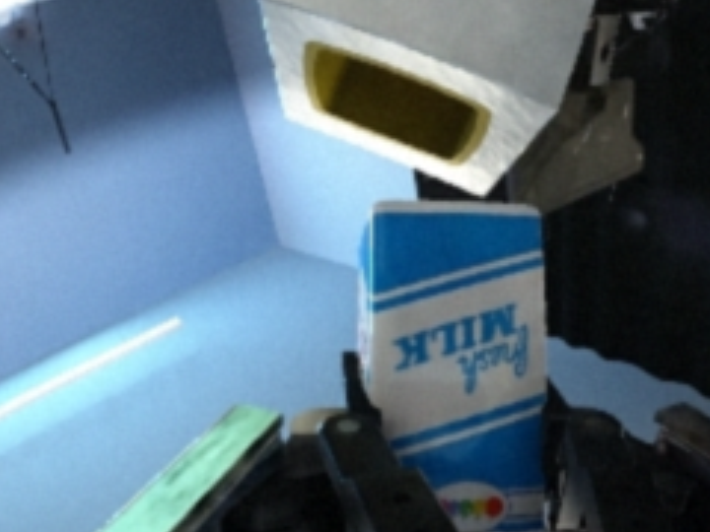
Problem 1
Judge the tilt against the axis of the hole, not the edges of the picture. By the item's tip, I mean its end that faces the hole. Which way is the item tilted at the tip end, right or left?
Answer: Left

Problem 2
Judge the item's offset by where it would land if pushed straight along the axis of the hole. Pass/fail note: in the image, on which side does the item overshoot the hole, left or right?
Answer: Right

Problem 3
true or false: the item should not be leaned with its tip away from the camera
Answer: true
